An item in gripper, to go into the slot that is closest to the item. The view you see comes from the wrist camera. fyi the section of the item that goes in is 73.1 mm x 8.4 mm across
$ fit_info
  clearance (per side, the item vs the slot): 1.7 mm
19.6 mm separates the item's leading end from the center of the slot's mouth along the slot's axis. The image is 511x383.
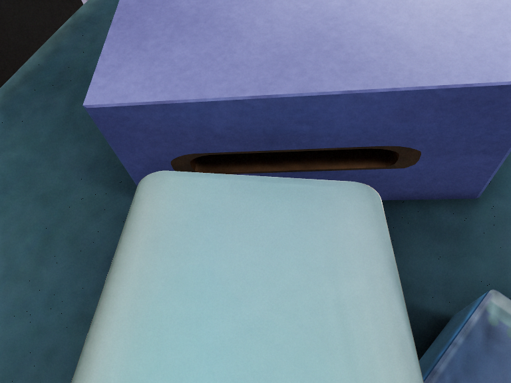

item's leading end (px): (259, 179)
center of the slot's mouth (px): (291, 161)
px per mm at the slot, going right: 2.7
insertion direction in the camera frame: [0.04, -0.85, 0.52]
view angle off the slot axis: 54°
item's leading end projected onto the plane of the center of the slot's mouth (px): (261, 130)

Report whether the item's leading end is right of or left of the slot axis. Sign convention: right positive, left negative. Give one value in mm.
-11

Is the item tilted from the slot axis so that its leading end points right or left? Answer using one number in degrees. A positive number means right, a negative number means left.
-1

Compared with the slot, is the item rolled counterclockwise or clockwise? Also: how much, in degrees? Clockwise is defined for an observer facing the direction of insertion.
9° clockwise

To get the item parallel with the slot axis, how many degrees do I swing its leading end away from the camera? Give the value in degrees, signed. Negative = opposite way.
-12

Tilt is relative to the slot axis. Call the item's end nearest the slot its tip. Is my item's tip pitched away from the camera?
Yes.

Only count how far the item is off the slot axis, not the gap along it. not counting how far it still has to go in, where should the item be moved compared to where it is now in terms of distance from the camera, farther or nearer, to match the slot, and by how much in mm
farther, 17 mm

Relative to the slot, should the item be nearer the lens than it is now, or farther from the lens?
Farther
